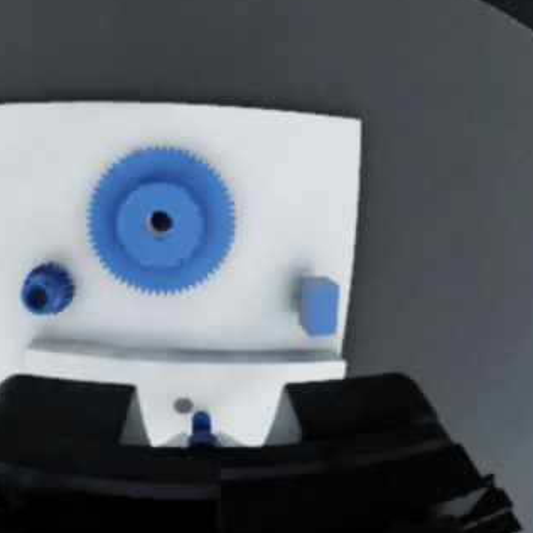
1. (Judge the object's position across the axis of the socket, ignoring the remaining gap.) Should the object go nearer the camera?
Yes

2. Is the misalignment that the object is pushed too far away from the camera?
Yes

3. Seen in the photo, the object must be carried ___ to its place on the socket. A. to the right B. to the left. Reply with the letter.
B

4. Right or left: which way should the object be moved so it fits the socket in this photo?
left
